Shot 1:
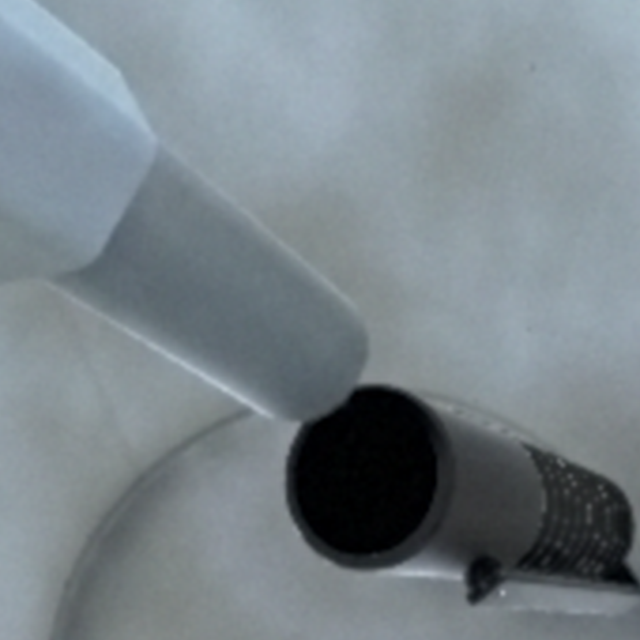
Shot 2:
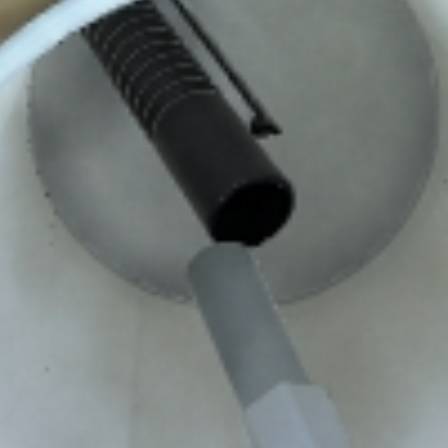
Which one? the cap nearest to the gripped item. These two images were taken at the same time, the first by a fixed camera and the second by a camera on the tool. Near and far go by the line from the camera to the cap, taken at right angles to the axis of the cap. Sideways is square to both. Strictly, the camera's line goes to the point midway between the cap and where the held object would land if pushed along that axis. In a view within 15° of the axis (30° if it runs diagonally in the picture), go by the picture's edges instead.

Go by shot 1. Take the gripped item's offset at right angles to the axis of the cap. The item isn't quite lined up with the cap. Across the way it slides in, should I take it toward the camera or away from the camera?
toward

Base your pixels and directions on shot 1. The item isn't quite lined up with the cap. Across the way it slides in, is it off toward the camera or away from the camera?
away

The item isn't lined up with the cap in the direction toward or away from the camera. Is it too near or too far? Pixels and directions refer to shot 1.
Too far

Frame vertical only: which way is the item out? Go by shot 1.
Toward the top

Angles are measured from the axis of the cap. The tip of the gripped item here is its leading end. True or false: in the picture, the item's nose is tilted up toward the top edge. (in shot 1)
False

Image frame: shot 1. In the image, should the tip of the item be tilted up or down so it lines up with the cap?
up

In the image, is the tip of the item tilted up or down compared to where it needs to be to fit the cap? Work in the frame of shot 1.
down
